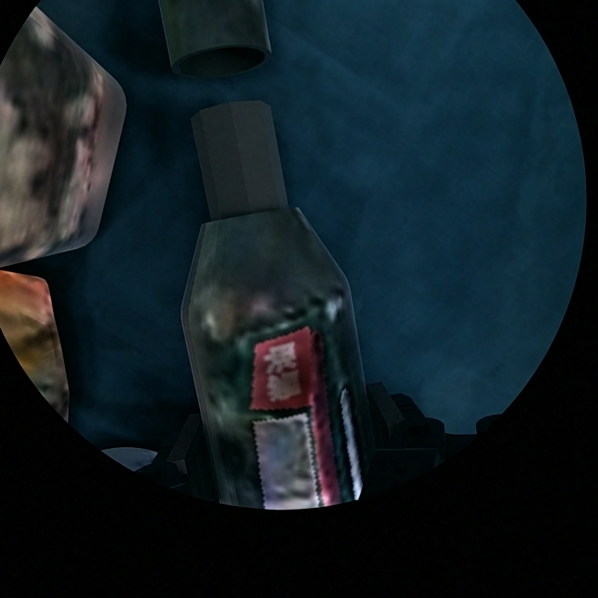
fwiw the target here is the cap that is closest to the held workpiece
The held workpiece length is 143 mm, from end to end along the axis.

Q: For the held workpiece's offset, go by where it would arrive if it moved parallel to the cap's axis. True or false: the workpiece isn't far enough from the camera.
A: False
